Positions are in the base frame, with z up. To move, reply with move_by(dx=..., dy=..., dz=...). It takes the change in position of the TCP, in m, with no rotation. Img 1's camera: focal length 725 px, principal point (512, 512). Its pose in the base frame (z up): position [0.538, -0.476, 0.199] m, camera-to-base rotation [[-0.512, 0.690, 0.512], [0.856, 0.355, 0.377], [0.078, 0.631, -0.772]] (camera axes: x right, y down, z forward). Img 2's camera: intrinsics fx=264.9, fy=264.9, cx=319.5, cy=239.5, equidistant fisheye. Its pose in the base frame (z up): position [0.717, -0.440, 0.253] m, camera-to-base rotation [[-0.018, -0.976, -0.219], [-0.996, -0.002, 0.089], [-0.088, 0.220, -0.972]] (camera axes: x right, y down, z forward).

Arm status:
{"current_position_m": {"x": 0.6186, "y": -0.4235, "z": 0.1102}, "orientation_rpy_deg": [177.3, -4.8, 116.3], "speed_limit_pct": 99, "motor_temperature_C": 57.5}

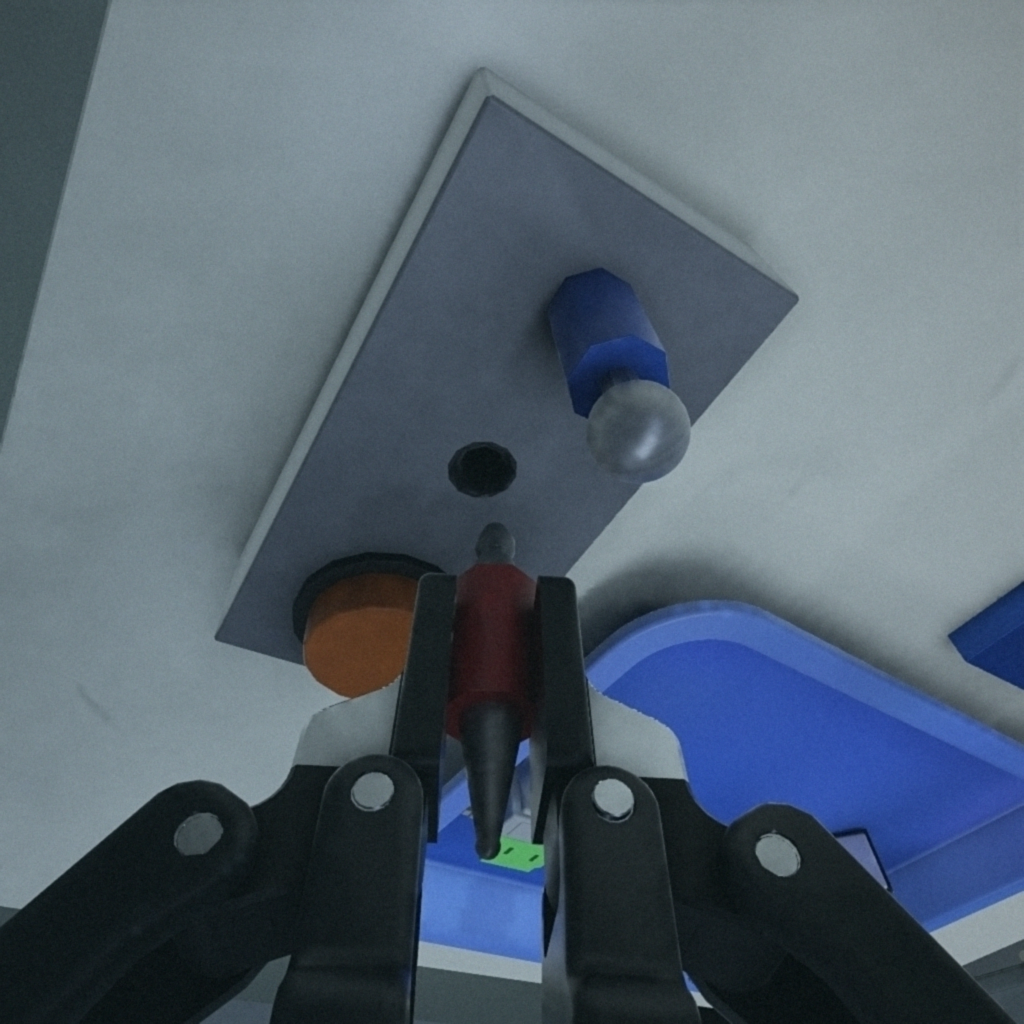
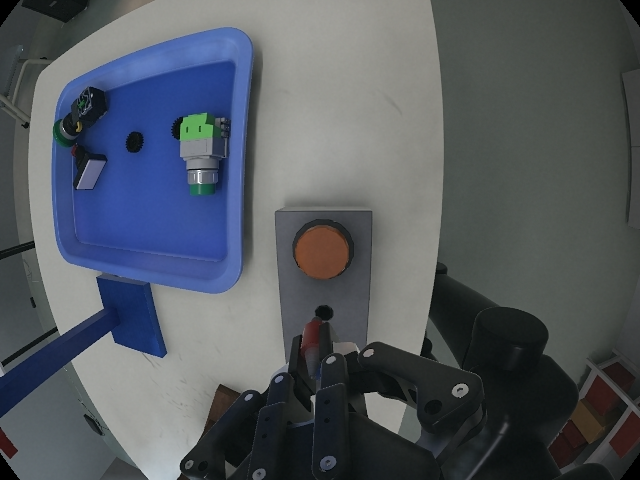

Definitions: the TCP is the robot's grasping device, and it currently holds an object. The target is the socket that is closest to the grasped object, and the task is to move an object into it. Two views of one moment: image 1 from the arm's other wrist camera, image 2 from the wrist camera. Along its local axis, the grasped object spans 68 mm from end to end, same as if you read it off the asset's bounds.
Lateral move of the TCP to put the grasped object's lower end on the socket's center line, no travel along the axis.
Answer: move_by(dx=-0.0031, dy=-0.0041, dz=0.0000)
